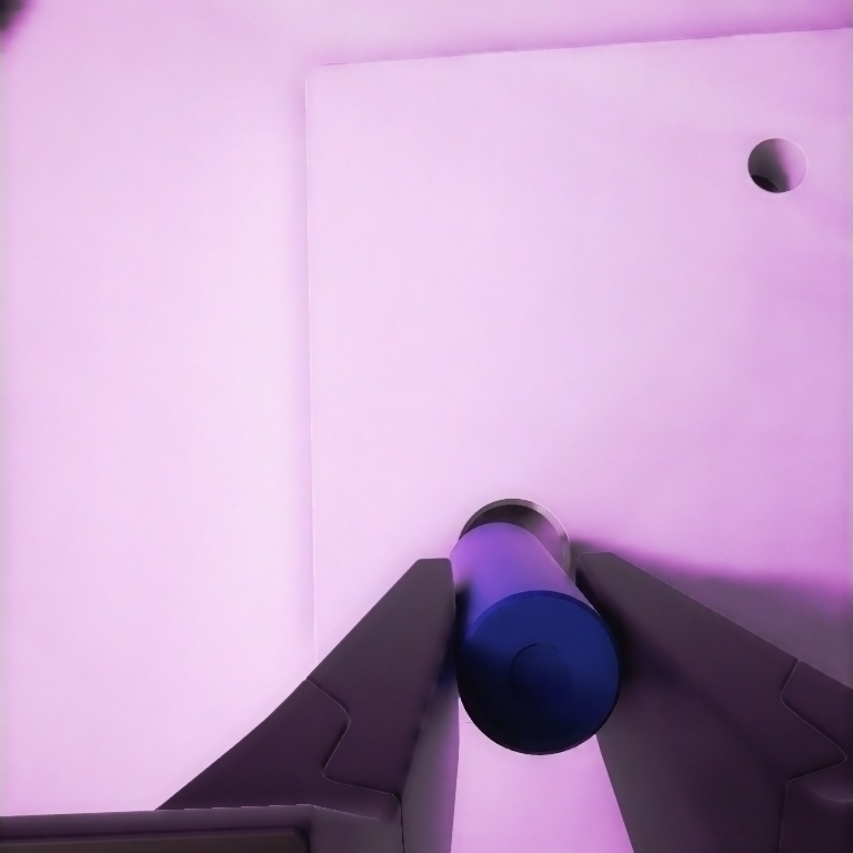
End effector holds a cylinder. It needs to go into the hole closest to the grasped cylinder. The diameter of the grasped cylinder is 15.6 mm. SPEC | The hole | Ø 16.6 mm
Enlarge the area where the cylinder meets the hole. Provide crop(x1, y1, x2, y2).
crop(370, 420, 610, 660)
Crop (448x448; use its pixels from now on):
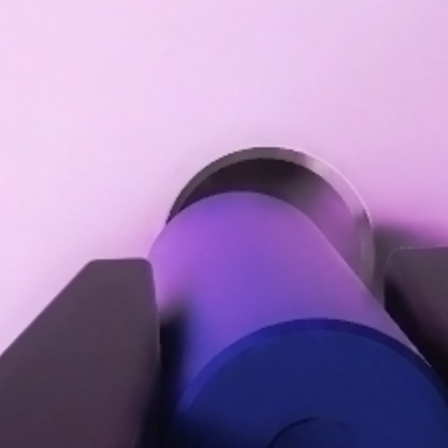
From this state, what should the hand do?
Tilt the cylinder's tail end 4° left and 10° up in the image, pivoting on its leading end. Shift the cylinder 0.002 m right and 0.003 m up in the image. Then guide it straight in.
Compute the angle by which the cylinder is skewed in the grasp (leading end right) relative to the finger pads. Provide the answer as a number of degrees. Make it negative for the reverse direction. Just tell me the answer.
0
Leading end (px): (240, 289)
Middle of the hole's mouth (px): (268, 252)
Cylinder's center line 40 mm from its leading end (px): (297, 426)
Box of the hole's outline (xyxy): [164, 148, 373, 358]
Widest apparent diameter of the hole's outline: 213 px
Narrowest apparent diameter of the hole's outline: 207 px
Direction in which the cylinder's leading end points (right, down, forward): [0.00, -0.03, 1.00]
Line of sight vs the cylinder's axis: 12°
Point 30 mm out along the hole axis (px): (279, 250)
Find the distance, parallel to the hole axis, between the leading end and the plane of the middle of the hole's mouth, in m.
Can't tell exactly from nearly end-on: about 0.000 to 0.005 m. A look from the side would settle it.
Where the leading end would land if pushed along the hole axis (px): (240, 289)
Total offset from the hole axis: 0.004 m
